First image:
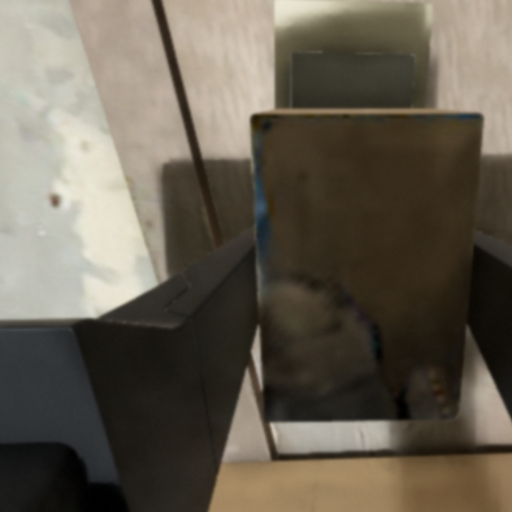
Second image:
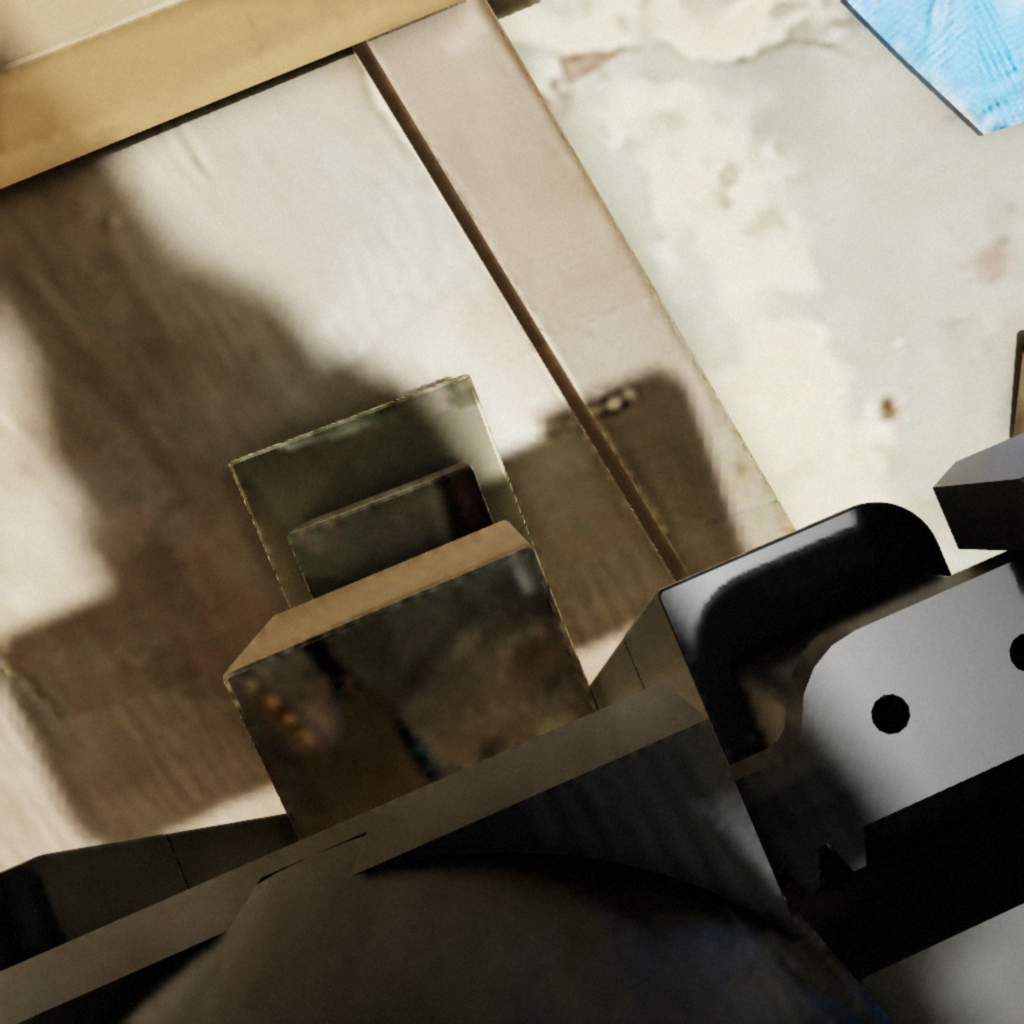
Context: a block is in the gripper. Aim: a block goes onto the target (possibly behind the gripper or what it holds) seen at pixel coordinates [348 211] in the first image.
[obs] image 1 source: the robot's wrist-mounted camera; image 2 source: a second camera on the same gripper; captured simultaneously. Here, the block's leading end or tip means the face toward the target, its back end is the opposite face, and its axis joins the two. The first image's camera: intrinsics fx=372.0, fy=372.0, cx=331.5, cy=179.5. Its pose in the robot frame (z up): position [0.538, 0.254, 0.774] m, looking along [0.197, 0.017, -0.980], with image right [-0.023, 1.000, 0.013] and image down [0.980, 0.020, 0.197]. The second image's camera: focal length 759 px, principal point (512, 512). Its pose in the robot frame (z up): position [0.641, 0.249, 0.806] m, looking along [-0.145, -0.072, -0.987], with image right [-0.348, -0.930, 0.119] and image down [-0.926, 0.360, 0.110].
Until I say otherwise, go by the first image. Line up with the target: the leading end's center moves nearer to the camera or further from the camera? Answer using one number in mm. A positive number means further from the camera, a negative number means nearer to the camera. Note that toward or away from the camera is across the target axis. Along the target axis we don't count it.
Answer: -3

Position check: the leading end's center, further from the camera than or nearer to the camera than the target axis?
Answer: Further

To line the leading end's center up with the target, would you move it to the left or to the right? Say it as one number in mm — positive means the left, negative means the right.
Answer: 0

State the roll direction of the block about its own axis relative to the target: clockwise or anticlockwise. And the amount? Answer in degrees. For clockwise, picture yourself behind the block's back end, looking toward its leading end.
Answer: Anticlockwise, 1.4°

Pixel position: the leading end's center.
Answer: (353, 228)

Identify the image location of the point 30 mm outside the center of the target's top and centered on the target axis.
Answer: (354, 240)

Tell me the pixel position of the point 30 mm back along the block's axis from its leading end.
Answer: (361, 268)

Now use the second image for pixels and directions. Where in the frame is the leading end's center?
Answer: (465, 739)

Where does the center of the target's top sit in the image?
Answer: (471, 728)

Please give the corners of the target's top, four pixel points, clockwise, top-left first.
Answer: (282, 533), (472, 461), (639, 902), (469, 975)

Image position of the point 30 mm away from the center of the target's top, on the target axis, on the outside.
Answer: (482, 792)

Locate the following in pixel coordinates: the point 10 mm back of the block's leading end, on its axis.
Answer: (467, 760)

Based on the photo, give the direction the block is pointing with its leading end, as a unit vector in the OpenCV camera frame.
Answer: [-0.11, -0.10, 0.99]

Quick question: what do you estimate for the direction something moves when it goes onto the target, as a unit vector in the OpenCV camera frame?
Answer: [-0.12, -0.11, 0.99]

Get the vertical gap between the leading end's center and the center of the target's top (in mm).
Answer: 11 mm

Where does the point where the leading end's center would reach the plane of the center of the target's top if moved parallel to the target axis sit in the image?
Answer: (462, 719)

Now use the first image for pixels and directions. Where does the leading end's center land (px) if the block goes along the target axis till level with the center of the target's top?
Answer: (351, 218)

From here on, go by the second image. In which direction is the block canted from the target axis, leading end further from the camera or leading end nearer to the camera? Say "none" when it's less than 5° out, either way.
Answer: none
